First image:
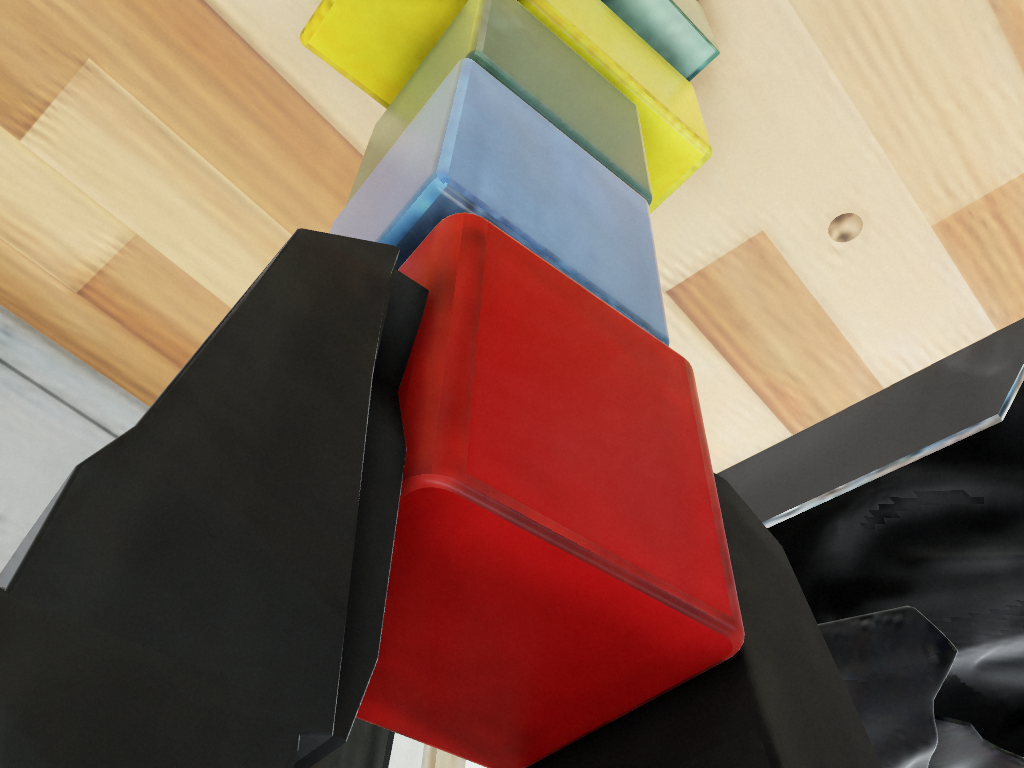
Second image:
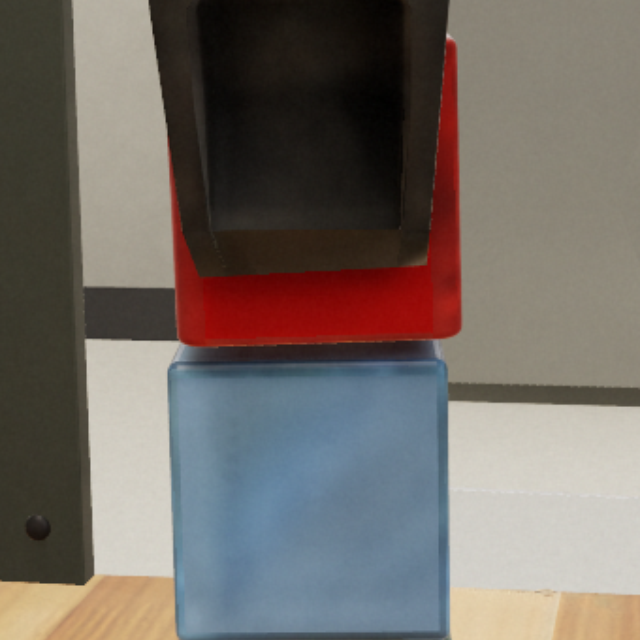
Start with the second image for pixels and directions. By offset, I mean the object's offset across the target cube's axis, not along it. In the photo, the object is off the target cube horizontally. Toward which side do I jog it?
The left side

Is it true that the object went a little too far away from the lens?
No

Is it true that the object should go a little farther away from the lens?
Yes

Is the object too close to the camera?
Yes.
